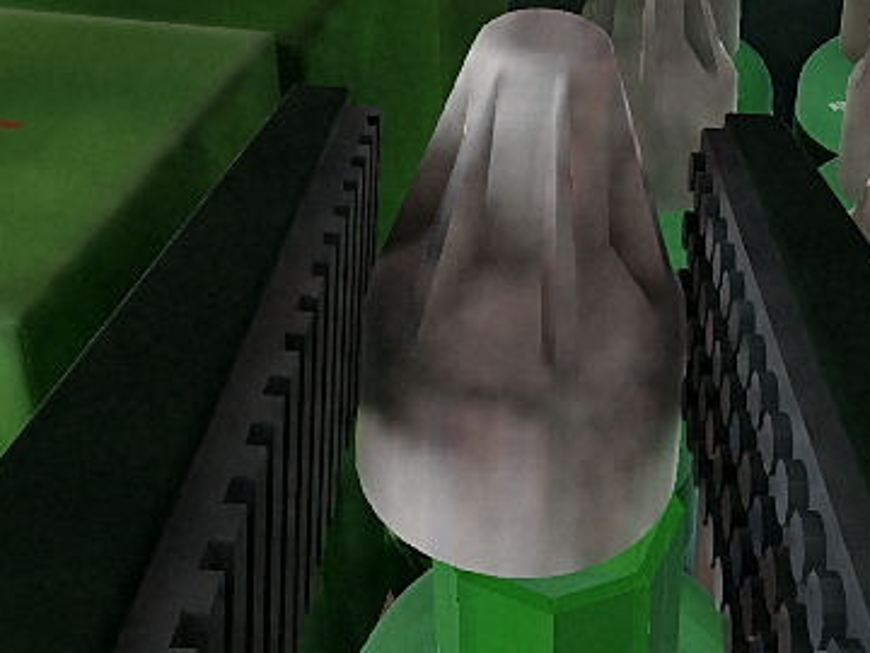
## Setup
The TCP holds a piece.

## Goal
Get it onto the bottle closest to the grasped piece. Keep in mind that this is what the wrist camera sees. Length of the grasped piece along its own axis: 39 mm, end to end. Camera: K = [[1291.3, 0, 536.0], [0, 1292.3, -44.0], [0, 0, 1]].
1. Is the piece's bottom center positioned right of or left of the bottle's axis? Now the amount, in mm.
Left, 3.4 mm

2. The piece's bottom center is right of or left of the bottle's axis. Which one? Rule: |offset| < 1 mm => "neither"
Left

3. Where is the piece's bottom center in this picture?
(516, 450)

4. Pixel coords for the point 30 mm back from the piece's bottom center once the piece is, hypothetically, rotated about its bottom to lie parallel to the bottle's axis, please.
(512, 142)

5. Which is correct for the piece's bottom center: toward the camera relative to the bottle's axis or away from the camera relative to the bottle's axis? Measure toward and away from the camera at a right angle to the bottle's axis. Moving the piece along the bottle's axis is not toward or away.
Away

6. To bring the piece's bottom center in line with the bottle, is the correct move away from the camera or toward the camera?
Toward

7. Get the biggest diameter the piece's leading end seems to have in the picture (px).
320 px

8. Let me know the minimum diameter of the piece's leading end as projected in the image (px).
233 px

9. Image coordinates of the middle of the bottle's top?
(557, 506)

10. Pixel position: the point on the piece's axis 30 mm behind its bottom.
(538, 139)

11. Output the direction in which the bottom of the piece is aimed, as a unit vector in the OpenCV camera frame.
[-0.06, 0.93, 0.37]

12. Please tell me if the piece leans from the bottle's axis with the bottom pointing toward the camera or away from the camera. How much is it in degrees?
Toward, 1°

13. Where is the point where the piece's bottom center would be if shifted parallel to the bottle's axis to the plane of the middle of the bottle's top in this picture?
(517, 491)

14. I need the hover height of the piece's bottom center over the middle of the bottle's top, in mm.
4.6 mm
